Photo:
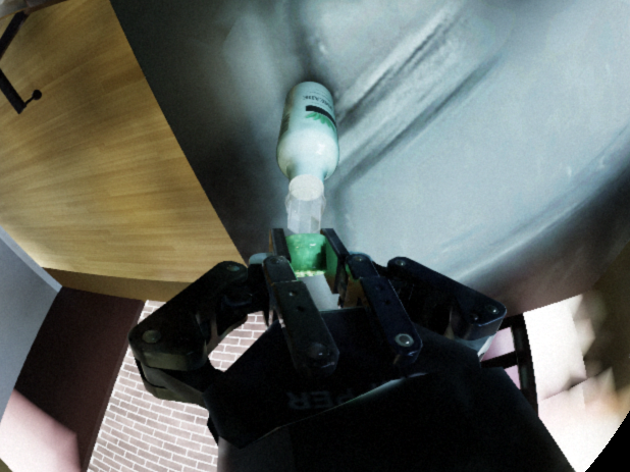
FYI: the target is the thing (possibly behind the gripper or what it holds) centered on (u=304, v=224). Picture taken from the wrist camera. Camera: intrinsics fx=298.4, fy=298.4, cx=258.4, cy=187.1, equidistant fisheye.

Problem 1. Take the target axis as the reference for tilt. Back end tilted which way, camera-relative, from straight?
Away from the camera.
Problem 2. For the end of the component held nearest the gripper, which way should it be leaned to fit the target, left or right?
left
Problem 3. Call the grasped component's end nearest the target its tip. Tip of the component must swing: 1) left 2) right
2
